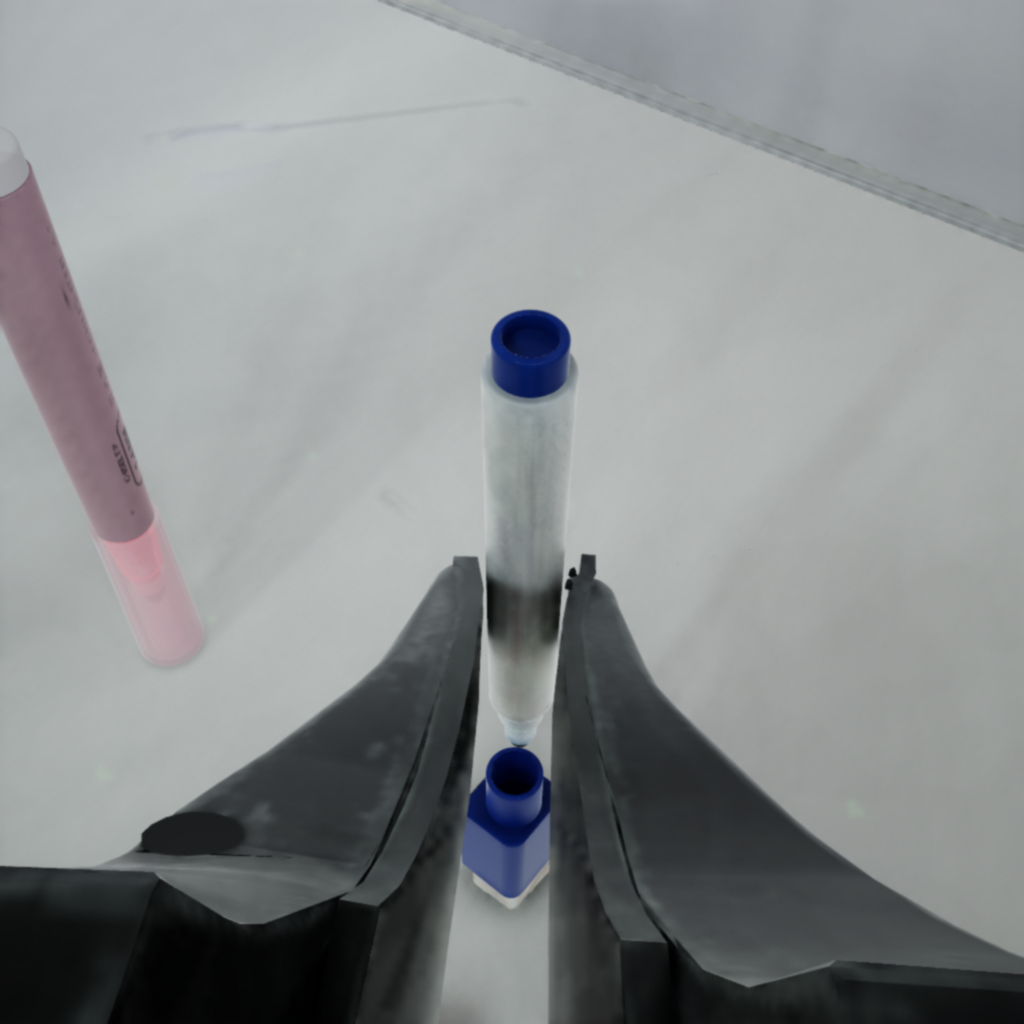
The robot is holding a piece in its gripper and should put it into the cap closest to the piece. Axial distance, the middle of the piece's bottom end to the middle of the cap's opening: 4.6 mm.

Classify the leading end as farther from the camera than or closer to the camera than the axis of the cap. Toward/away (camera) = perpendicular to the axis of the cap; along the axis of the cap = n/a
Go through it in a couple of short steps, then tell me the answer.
Leading end at x=520, y=741, cap at x=514, y=772
Gap along the axis ≈ 4.6 mm
Pushed straight in, it lands at x=519, y=754
Its miss has a component of 17.7 px farther from the camera
Scale that way ≈ 5.86 px/mm
Offset = 17.7 / 5.86 = 3.0 mm
Final answer: farther
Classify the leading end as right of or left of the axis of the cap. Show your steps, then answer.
Leading end at x=520, y=741, cap at x=514, y=772
Gap along the axis ≈ 4.6 mm
Pushed straight in, it lands at x=519, y=754
Its miss has a component of 4.3 px right
Scale that way ≈ 6.4 px/mm
Offset = 4.3 / 6.4 = 0.7 mm
Final answer: right
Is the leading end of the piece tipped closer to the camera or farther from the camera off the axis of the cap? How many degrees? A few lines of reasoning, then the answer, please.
Leading end at x=520, y=741
50 mm back along its center line: x=524, y=557
If it were straight, that would be at x=527, y=544
The difference has a component of 13.0 px closer to the camera
At about 6.68 px/mm, that's 13.0 / 6.68 = 1.9 mm
Its back end leans asin(1.9 / 50) = 2° that way, so its leading end points farther from the camera
Final answer: 2° farther
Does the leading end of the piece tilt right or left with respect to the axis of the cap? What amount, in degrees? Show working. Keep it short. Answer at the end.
Leading end at x=520, y=741
50 mm back along its center line: x=524, y=557
If it were straight, that would be at x=527, y=544
The difference has a component of 1.9 px left
At about 8.36 px/mm, that's 1.9 / 8.36 = 0.2 mm
Its back end leans asin(0.2 / 50) = 0° that way
Final answer: 0°
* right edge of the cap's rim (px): x=538, y=773
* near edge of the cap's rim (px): x=513, y=794
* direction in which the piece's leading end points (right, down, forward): [-0.01, 0.60, 0.80]
